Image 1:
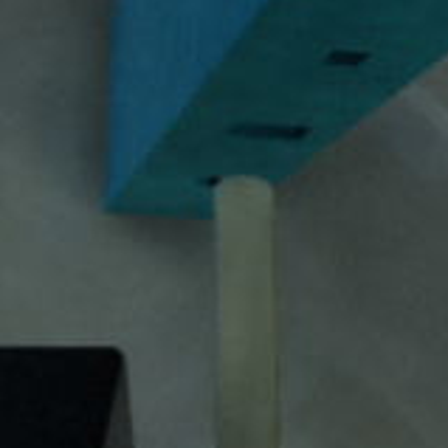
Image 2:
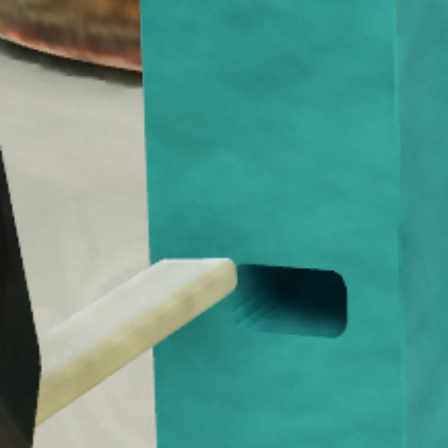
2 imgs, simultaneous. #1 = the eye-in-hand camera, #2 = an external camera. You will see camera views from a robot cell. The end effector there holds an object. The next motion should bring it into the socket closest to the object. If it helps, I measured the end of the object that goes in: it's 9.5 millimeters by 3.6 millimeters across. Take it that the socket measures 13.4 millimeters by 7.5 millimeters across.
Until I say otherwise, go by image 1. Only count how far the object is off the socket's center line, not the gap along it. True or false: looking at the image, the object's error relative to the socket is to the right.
False
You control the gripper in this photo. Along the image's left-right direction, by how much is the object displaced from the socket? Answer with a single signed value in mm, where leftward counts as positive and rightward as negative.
+3.9 mm
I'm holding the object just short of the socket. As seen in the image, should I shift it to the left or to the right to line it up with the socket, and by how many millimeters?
To the right, 3.9 mm
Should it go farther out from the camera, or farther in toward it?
Farther out from the camera, 6.8 mm.
